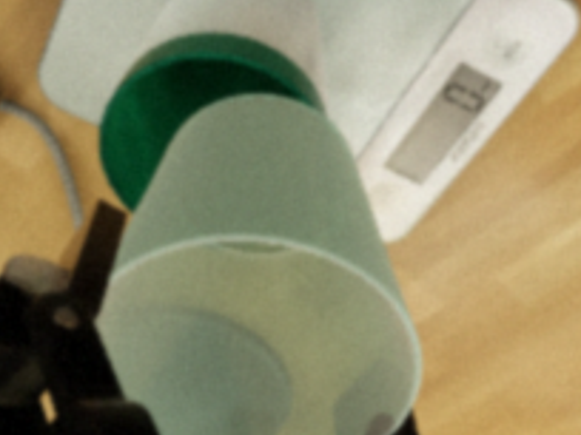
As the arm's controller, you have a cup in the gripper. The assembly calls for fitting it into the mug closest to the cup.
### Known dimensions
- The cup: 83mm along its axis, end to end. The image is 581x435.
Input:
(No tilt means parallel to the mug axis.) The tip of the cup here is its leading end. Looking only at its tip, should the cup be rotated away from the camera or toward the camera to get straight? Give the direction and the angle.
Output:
Toward the camera, 3°
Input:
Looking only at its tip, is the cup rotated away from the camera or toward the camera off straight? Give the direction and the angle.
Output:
Away from the camera, 3°
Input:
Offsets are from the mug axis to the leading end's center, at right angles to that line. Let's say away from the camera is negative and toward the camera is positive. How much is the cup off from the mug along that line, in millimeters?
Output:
+2.8 mm
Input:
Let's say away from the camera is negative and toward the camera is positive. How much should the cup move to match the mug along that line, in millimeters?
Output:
-2.8 mm
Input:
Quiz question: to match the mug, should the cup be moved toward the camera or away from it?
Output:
Away from it
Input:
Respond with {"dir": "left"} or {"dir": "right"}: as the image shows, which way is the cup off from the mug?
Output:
{"dir": "right"}
